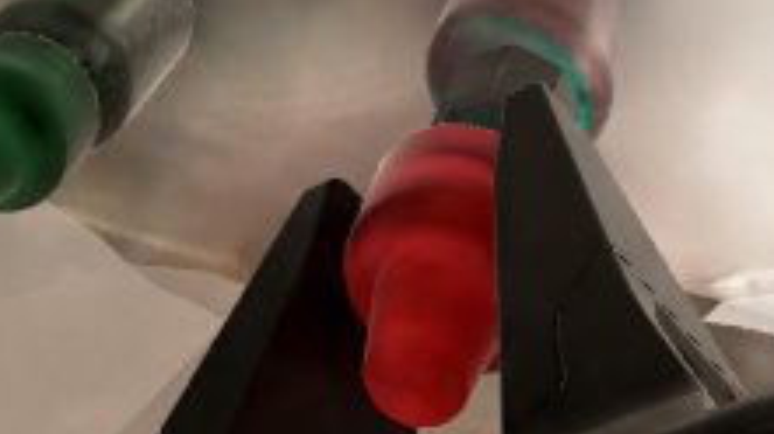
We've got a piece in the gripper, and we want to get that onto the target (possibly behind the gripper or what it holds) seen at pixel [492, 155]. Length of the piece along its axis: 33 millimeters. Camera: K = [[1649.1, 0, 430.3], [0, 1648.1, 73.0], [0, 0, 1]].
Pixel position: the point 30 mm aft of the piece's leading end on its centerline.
(409, 370)
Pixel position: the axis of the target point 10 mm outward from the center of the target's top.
(477, 194)
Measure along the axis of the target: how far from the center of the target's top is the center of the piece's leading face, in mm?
17 mm
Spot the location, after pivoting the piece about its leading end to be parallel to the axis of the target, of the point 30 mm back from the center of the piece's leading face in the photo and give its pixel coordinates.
(411, 368)
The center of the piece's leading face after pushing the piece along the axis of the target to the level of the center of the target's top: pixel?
(498, 141)
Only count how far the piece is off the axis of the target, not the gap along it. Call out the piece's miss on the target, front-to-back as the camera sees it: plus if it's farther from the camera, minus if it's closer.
-2 mm
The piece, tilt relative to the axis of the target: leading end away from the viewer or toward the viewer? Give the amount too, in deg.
toward, 0.5°
